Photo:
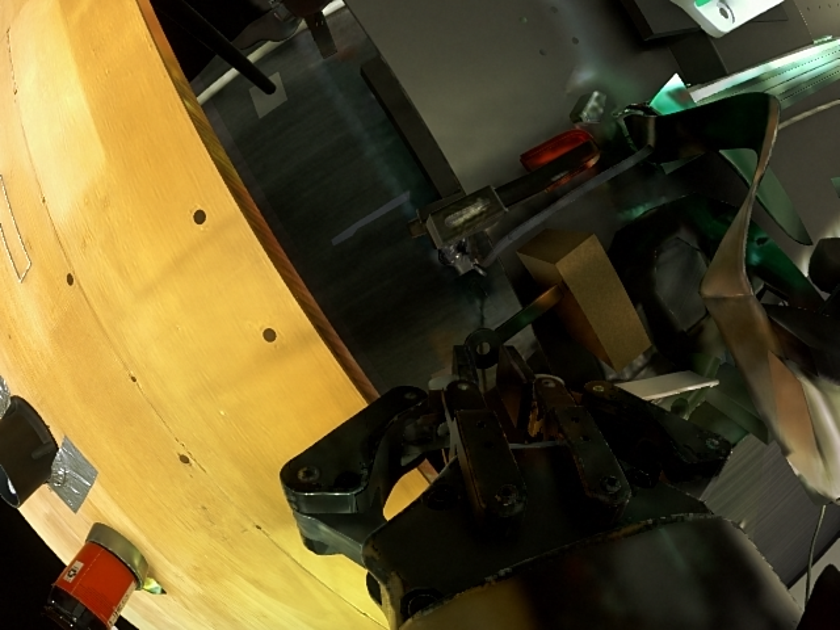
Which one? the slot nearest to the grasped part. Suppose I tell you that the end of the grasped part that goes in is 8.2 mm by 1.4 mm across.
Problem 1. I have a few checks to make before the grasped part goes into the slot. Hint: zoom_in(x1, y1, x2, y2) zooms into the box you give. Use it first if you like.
zoom_in(470, 230, 610, 370)
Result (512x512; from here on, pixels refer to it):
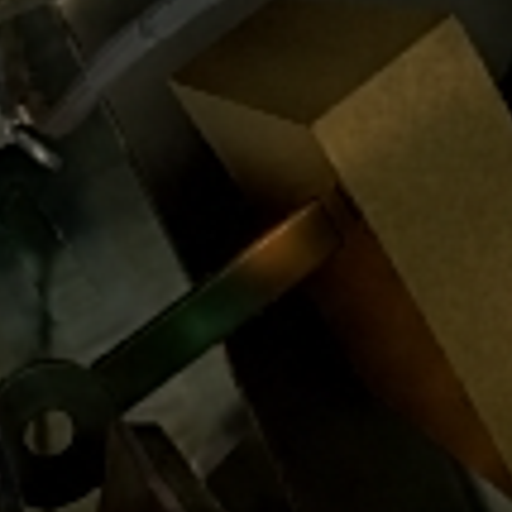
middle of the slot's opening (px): x=347, y=204
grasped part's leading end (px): x=333, y=219
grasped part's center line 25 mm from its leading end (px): x=179, y=338
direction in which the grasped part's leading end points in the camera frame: [0.79, -0.60, -0.14]
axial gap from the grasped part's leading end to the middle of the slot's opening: 0.002 m
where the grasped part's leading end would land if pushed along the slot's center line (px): x=344, y=210
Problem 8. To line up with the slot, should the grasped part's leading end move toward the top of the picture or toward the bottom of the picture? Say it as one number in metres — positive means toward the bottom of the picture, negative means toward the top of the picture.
0.000
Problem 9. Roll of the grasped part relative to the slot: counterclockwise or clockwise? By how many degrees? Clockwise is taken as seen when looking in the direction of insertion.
Unclear from this view: probably between 28 deg clockwise and 7 deg counterclockwise. A closer look or another angle would help.
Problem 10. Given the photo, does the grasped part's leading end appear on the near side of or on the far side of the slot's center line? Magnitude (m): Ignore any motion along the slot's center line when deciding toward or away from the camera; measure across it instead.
Can't tell exactly from this view: probably between 0.003 m to the near side and 0.009 m to the far side. A closer look or another angle would help.
